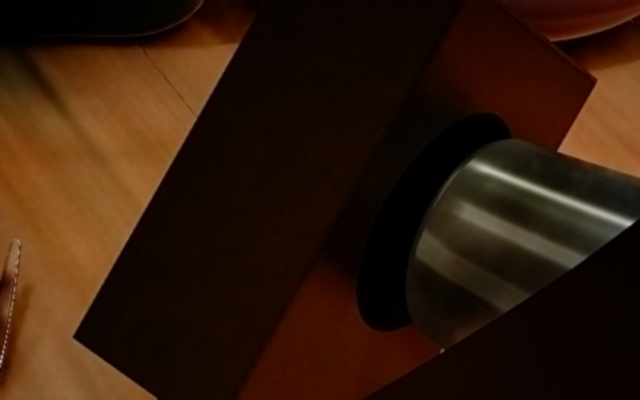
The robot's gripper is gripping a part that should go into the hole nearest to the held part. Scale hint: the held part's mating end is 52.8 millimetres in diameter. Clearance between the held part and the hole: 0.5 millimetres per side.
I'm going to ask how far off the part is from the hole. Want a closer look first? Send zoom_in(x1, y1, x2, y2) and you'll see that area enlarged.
zoom_in(230, 10, 620, 400)
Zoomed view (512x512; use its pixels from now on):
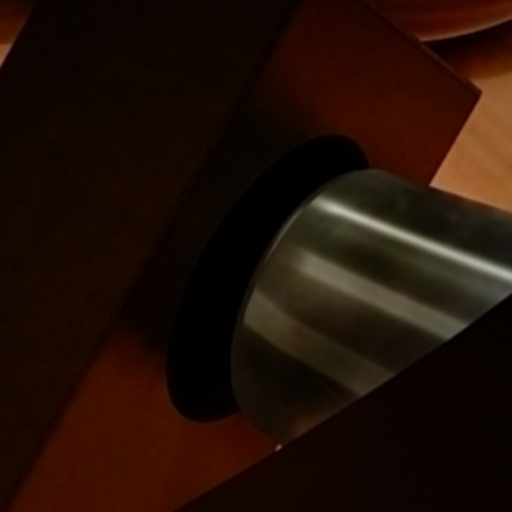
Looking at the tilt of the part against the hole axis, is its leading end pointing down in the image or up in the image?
Down
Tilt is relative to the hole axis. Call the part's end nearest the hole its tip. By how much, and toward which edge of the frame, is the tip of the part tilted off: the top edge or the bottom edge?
4° toward the bottom edge
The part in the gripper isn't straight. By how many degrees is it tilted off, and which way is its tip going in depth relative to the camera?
5°, tip away from the camera
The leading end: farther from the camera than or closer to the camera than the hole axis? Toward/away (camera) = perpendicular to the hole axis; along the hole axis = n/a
Farther
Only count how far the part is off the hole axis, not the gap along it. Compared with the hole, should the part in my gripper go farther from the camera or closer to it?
It should go closer to the camera.
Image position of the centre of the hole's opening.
(271, 280)
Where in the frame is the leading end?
(314, 297)
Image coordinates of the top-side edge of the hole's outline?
(355, 141)
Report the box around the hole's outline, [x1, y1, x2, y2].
[166, 134, 370, 421]
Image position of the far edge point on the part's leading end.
(371, 330)
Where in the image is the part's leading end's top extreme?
(378, 173)
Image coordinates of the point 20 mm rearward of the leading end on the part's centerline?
(410, 344)
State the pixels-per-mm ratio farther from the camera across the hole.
2.6
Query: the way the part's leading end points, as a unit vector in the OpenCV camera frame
[-0.74, -0.37, 0.55]
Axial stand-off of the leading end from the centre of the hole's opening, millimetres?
4.3 mm
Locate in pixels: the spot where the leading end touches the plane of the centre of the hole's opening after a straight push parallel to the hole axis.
(295, 285)
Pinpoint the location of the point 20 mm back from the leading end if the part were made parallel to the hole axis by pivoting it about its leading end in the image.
(410, 354)
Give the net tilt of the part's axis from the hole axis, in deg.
6°
